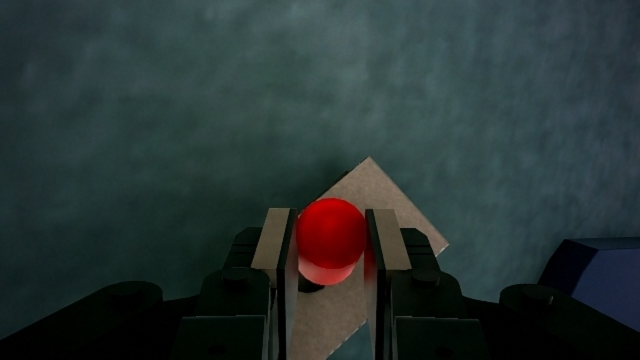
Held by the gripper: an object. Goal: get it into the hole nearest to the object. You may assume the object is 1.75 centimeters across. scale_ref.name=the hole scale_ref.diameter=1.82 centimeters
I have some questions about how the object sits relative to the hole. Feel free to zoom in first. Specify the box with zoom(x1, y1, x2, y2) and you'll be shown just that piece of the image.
zoom(240, 180, 380, 320)
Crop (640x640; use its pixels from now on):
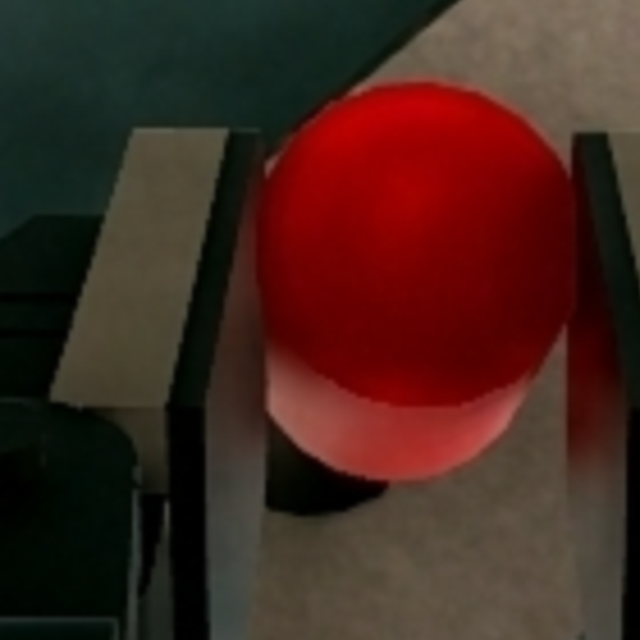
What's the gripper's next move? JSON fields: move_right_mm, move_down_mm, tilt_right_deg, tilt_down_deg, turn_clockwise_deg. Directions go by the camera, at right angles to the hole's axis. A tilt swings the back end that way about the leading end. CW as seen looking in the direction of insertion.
{"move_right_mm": -2.8, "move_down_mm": -0.9, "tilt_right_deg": 4, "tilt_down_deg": 2, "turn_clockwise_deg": 0}
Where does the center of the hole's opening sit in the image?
(309, 383)
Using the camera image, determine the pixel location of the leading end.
(390, 341)
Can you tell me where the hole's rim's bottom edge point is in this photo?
(308, 516)
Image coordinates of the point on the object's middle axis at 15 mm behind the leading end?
(405, 291)
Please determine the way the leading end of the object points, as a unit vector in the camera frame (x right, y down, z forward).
[-0.05, 0.30, 0.95]
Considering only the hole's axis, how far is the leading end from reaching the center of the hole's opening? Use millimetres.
Hard to tell when looking along the axis: about 11 to 32 mm. A look from the side would settle it.
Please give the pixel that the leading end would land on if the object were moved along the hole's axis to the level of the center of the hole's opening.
(348, 397)
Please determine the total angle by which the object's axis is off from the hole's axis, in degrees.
4
